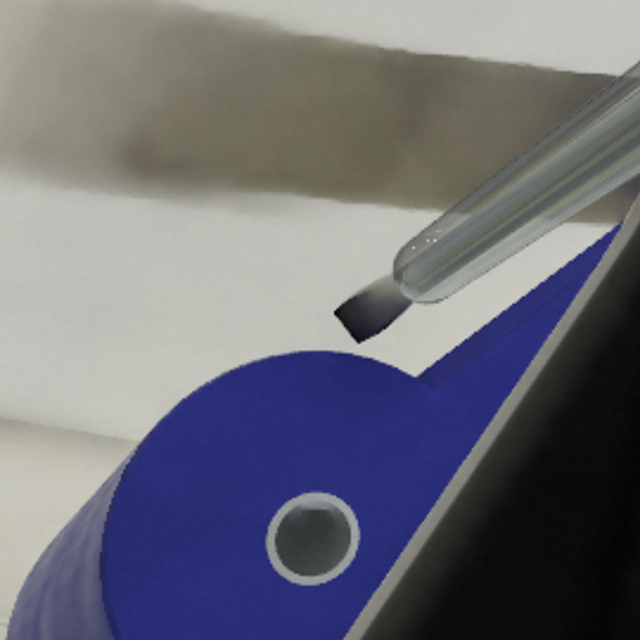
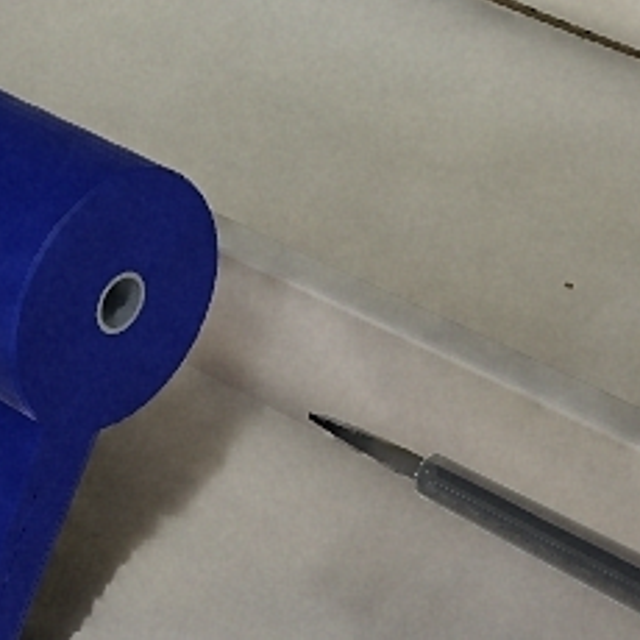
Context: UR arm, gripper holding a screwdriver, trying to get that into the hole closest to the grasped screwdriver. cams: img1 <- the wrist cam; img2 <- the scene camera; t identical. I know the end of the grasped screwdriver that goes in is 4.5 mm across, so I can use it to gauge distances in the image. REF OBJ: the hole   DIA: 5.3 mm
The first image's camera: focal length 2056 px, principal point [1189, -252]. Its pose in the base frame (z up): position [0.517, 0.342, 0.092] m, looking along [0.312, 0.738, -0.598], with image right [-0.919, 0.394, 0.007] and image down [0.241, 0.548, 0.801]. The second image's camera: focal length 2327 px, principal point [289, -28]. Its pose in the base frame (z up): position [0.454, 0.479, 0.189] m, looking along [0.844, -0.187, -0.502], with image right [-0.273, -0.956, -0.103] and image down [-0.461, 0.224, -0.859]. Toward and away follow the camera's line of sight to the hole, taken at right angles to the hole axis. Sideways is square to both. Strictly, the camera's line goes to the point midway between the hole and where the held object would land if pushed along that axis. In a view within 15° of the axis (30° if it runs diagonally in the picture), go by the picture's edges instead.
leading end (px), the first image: [348, 326]
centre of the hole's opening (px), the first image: [313, 538]
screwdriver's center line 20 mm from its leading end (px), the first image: [457, 248]
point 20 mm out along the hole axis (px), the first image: [403, 465]
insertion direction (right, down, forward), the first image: [-0.58, 0.49, 0.65]
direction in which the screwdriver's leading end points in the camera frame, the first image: [-0.61, 0.43, 0.67]
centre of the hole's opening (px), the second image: [121, 302]
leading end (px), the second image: [318, 416]
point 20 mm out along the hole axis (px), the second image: [269, 381]
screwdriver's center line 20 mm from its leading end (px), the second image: [474, 497]
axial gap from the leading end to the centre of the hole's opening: 20.0 mm
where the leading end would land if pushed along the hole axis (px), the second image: [171, 338]
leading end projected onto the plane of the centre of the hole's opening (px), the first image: [264, 409]

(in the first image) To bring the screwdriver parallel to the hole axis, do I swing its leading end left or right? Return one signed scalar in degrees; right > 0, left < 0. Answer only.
2

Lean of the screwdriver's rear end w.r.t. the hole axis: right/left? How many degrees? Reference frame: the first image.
2 deg right

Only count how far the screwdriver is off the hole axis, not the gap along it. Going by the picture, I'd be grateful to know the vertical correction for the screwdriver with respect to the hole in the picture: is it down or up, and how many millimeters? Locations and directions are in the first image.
Down, 8.3 mm

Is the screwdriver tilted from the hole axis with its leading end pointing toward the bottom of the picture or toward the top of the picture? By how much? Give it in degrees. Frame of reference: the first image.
4 deg up

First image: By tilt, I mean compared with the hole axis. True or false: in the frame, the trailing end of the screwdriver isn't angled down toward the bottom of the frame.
False
